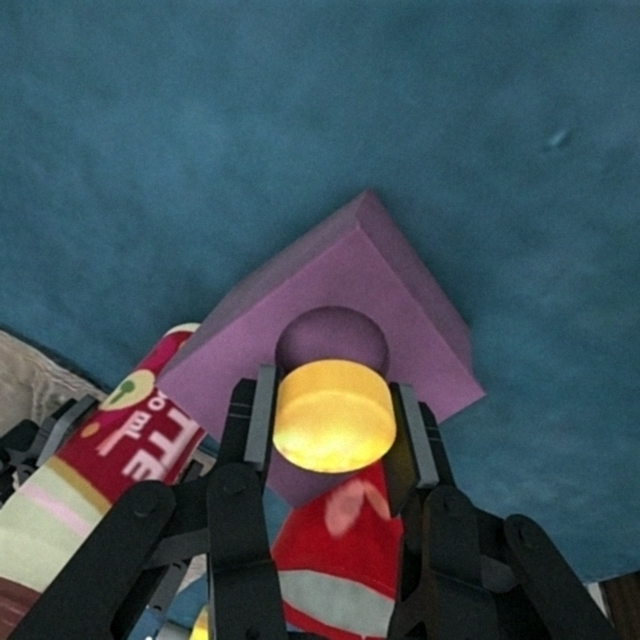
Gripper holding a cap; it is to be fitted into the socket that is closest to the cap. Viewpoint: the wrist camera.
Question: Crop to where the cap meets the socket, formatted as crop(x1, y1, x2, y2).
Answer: crop(180, 190, 430, 440)
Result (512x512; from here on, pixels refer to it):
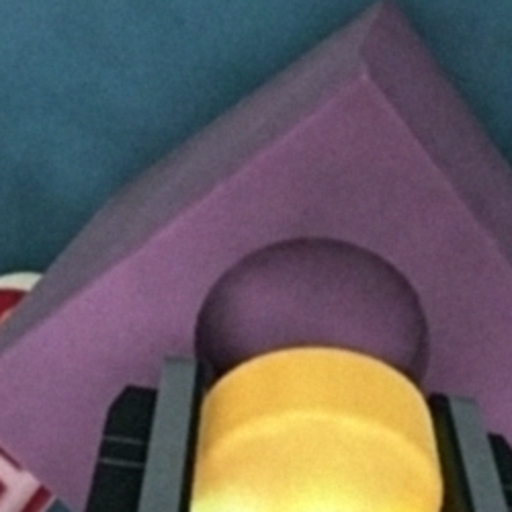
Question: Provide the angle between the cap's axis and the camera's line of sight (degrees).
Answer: 48°
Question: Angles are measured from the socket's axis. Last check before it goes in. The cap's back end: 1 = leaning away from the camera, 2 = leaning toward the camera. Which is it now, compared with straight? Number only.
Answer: 1
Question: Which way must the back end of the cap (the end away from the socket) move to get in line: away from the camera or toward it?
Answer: Toward it
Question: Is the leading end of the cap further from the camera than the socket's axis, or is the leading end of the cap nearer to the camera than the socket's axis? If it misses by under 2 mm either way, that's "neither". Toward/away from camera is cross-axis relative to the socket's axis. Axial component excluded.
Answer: further
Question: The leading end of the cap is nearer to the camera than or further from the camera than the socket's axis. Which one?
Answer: further
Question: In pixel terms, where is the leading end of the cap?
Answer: [314, 425]
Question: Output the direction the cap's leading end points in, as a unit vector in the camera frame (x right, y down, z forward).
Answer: [-0.01, -0.60, 0.80]
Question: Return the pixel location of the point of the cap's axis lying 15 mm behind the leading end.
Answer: [318, 501]
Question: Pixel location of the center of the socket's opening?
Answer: [312, 347]
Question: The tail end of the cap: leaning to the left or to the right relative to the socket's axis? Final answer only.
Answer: left
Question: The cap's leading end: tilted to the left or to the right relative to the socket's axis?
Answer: right
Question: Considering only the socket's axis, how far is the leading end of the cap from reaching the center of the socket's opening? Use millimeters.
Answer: 19.5 mm
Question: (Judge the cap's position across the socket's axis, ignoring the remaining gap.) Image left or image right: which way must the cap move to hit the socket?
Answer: Image right
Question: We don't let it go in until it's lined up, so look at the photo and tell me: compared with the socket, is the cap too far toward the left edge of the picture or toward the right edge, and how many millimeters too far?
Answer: Toward the left edge, 1.0 mm
